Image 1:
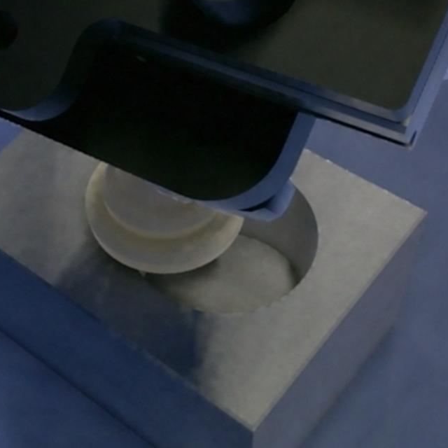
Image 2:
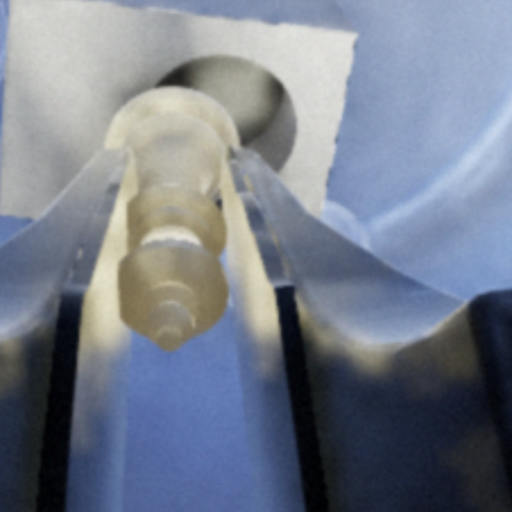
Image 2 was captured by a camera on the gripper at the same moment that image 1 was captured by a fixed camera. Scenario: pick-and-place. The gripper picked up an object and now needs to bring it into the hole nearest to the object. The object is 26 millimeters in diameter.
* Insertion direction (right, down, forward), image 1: [0.17, 0.58, 0.79]
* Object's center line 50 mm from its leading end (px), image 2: (170, 295)

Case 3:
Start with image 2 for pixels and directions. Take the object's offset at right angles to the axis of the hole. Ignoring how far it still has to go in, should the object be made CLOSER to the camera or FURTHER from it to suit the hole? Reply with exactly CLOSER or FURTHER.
CLOSER

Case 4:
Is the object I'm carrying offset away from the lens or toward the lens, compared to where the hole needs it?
It's offset away from the lens.
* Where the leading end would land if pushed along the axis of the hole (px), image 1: (166, 220)
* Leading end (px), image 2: (172, 148)

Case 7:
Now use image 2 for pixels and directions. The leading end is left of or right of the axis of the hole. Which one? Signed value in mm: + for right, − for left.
-9.2
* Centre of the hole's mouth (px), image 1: (221, 231)
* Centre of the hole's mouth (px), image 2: (219, 129)
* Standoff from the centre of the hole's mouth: 3.6 mm

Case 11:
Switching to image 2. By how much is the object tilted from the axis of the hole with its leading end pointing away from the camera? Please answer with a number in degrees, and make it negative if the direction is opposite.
-1
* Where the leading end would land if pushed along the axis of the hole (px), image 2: (172, 140)
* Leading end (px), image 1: (165, 207)
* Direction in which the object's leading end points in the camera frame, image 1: [0.17, 0.57, 0.80]

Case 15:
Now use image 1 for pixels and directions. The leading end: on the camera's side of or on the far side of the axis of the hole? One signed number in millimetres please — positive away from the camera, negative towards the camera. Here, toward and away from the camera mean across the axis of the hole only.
+2.7
